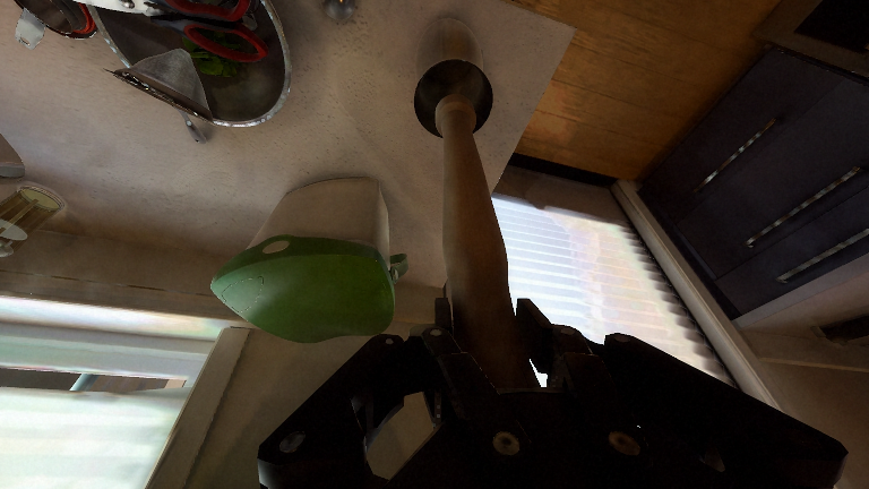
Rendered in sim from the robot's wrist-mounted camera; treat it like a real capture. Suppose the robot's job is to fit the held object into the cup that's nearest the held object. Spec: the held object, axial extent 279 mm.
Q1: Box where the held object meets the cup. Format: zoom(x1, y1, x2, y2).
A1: zoom(360, 0, 580, 220)
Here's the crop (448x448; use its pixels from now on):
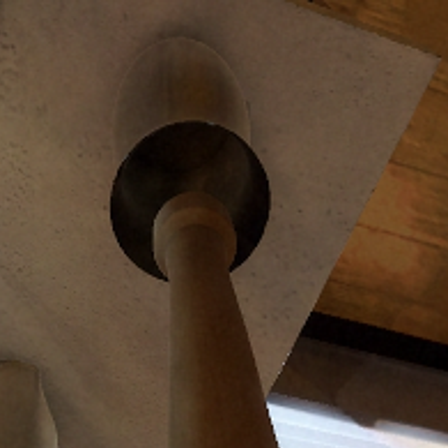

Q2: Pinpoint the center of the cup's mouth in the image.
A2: (190, 209)

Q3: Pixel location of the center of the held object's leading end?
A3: (192, 230)

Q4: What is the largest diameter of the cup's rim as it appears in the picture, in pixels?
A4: 160 px

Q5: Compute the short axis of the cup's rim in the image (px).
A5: 153 px

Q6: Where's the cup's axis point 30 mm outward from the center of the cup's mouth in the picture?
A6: (193, 237)

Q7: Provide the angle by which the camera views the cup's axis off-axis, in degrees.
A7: 23°

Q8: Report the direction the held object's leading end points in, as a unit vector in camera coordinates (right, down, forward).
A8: [-0.02, -0.75, 0.66]

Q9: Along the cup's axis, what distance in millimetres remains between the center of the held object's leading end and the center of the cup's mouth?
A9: Hard to tell at this size: probably 0 to 23 mm. A closer look would settle it.

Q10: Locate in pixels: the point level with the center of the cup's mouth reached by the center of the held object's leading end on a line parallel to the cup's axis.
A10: (191, 224)

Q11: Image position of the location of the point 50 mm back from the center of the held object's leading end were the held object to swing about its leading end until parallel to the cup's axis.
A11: (198, 280)

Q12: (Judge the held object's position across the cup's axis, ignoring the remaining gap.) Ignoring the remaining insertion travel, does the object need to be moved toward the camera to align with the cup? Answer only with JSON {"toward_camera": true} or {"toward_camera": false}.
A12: {"toward_camera": true}

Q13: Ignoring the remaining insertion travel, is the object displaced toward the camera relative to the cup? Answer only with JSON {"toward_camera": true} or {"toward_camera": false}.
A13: {"toward_camera": false}

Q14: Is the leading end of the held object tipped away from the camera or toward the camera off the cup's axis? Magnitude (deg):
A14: toward, 1°
